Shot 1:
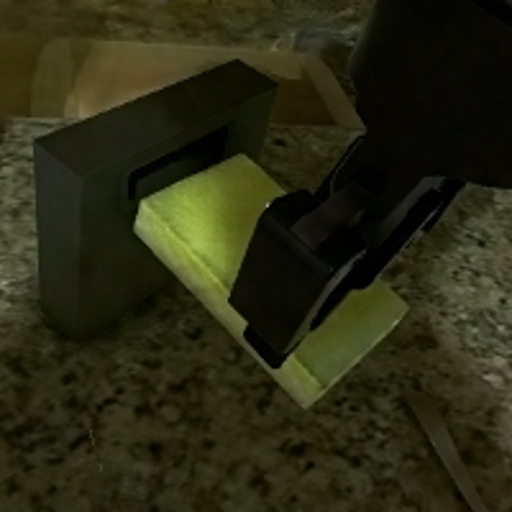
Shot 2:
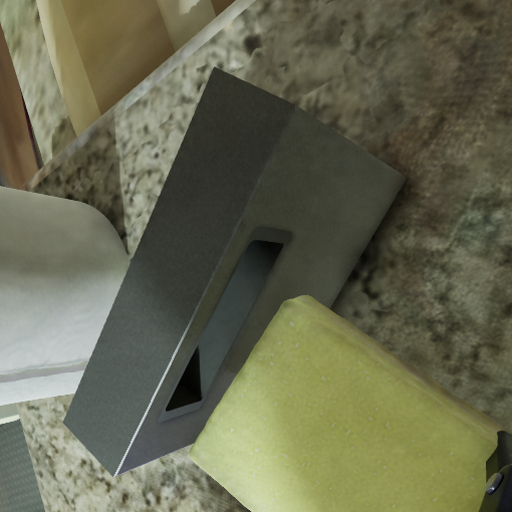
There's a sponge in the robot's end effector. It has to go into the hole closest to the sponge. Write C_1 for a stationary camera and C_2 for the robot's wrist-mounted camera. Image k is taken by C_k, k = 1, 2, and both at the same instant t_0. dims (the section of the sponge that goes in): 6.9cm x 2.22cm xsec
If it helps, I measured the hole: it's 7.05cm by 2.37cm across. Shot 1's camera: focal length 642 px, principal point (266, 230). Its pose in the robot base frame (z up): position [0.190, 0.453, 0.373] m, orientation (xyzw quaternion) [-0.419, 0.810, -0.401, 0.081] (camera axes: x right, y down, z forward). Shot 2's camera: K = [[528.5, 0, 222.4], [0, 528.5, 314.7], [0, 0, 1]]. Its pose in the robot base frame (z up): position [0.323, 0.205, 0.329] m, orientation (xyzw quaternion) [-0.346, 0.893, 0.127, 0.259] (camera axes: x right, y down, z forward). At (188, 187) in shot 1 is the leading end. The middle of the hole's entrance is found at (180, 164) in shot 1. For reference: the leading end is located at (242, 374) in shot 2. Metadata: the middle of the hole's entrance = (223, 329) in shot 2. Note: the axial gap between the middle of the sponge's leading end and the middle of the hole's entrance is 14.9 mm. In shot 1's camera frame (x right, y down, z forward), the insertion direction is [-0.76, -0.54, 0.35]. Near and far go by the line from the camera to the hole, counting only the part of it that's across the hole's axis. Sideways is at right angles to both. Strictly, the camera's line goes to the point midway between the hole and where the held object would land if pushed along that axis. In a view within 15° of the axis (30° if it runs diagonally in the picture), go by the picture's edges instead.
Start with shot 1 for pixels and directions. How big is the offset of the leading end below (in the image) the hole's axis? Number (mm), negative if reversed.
+6.9
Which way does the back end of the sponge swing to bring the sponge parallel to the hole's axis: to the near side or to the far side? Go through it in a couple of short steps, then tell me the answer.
If it were straight, the sponge would be seen about 61° from end-on
It's seen about 66° from end-on
Its back end leans 66 - 61 = 5° to the far side, so its leading end points to the near side
Final answer: near side
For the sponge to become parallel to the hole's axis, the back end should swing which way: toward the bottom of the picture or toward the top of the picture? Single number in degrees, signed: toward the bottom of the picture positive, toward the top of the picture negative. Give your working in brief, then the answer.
Leading end at (188, 187)
50 mm back along its center line: (258, 256)
If it were straight, that would be at (266, 244)
The difference has a component of 14.4 px toward the bottom of the picture
At about 2.15 px/mm, that's 14.4 / 2.15 = 6.7 mm
Its back end leans asin(6.7 / 50) = 8° that way, so its leading end points toward the top of the picture
Final answer: -8
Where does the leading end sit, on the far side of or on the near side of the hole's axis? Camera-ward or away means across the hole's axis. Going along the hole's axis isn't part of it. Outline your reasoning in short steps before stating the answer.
Shot 1: leading end at (188, 187), hole at (180, 164)
Shot 2: leading end at (242, 374), hole at (223, 329)
Let g be the gap along the axis, d the offset away from shot 1's camera, and s the offset downward in shot 1
s ≈ 6.9 mm
In shot 1 it looks 9.6 mm out along the axis: 0.86 g + 0.5 d - 0.01 s = 9.6
In shot 2 it looks 8.6 mm across the axis (down is positive): -0.92 d + 0.39 s = 8.6
Solving: g = 15.0 mm, d = -6.4 mm
Final answer: near side
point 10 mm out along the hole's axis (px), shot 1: (194, 175)
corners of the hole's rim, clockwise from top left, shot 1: (129, 172), (229, 123), (222, 158), (126, 210)
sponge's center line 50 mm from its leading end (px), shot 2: (363, 467)
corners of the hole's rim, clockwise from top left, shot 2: (250, 238), (284, 243), (201, 400), (163, 412)
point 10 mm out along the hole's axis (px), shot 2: (244, 344)
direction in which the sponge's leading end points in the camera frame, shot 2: [-0.77, -0.57, 0.30]
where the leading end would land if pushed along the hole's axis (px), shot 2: (212, 350)
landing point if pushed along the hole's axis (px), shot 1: (167, 172)
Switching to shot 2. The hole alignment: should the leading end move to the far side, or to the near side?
near side
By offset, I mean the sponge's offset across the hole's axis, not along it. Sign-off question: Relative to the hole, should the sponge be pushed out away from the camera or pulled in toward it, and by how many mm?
In toward the camera, 4.1 mm
